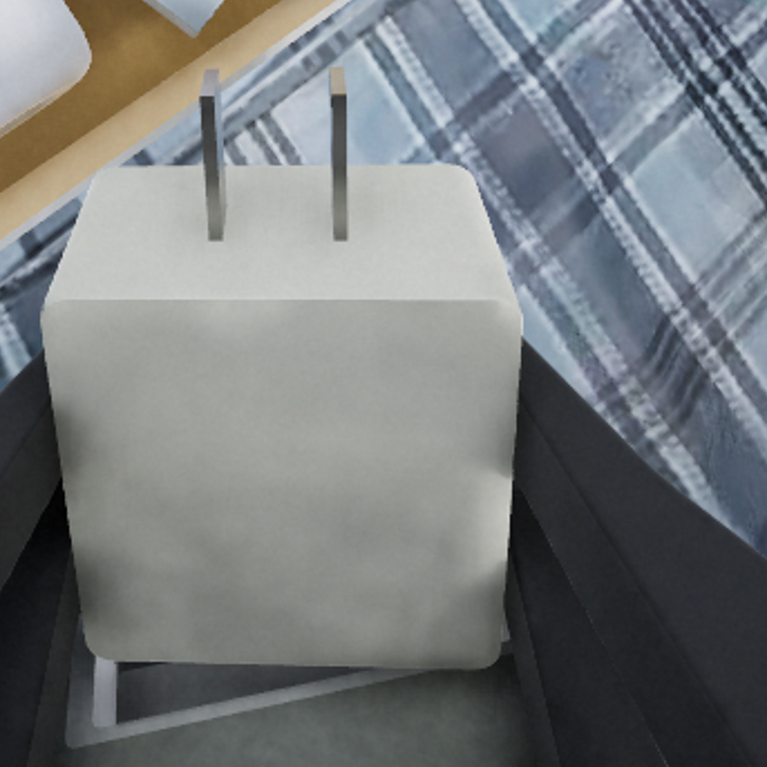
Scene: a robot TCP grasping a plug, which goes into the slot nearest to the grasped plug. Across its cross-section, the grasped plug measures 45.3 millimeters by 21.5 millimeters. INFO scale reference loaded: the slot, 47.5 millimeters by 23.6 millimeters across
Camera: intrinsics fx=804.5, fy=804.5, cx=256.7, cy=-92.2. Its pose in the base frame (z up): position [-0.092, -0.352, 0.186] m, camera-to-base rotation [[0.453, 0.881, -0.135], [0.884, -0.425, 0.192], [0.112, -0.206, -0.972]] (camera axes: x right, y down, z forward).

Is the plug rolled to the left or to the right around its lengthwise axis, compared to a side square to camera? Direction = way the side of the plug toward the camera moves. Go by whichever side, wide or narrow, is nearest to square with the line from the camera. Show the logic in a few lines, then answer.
Across its leading end, its midline runs from (111,561) to (475,568)
Square to the camera, that would run from (110,569) to (473,560)
So it's rolled about 2° to the left
Answer: left
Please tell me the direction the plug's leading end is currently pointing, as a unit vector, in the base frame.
[0.82, -0.32, -0.47]
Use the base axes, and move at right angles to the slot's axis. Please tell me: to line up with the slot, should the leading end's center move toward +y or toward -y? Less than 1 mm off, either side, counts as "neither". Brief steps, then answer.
Move to the right ≈ 0.2 mm, along [0.39, 0.91, 0.12]
Move further from the camera ≈ 0.3 mm, along [-0.27, 0.24, -0.93]
y: 0.2 × 0.91 + 0.3 × 0.24 = 0.3 mm
Answer: neither
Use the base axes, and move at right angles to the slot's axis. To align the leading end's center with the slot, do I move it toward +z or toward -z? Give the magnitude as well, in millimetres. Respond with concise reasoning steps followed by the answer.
Move to the right ≈ 0.2 mm, along [0.39, 0.91, 0.12]
Move further from the camera ≈ 0.3 mm, along [-0.27, 0.24, -0.93]
z: 0.2 × 0.12 + 0.3 × -0.93 = -0.3 mm
Answer: 0.3 mm -z
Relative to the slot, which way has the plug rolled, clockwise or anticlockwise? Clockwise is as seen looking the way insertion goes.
clockwise
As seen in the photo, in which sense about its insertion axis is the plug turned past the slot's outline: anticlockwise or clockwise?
clockwise
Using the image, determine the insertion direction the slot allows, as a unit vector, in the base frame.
[0.88, -0.34, -0.34]
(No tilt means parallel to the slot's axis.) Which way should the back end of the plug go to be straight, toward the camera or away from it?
Away from the camera, by 8°.
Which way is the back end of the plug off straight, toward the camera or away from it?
Toward the camera, by 8°.
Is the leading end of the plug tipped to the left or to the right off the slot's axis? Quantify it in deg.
1° left
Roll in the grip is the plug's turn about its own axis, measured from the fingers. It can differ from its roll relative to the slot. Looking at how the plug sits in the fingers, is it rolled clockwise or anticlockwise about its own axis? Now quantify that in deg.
1° clockwise
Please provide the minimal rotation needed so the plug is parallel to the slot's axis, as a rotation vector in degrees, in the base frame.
[-3, -8, 0]
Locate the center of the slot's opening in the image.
(293,578)
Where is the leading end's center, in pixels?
(291,564)
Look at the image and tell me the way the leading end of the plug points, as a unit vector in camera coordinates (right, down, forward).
[0.04, 0.96, 0.28]
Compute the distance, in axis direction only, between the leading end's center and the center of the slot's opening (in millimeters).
2.2
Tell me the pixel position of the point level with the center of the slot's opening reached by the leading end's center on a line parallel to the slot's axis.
(292,580)
